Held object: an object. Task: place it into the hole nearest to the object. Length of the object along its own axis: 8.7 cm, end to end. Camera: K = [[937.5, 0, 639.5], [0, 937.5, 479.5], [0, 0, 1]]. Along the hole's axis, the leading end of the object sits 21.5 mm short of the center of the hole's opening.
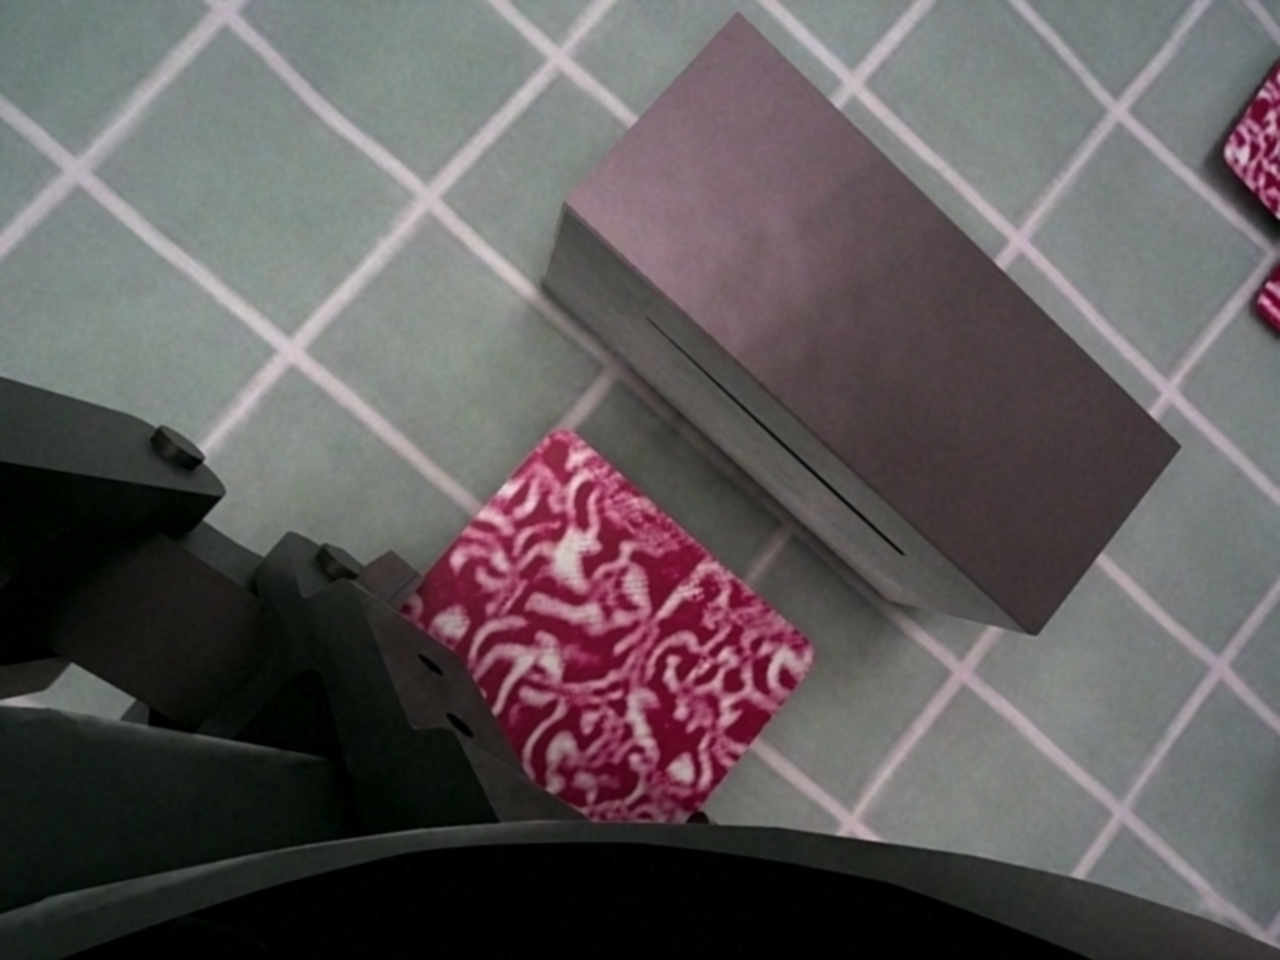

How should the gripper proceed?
Shift the object 0.0017 m further from the camera. Then guide it straight in.

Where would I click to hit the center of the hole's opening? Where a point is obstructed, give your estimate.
(777, 439)

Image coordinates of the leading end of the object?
(694, 539)

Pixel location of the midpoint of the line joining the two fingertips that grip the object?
(519, 752)

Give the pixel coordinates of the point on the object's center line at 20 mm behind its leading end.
(613, 637)

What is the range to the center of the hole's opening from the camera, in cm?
15.5 cm

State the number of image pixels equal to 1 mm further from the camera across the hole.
1.6

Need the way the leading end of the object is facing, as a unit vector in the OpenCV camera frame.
[0.64, -0.75, 0.16]

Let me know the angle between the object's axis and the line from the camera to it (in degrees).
81

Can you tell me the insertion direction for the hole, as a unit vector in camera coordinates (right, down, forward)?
[0.65, -0.75, 0.13]

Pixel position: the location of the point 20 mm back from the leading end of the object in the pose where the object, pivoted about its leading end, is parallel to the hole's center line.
(612, 636)

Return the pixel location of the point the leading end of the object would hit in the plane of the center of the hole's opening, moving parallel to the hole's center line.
(779, 438)
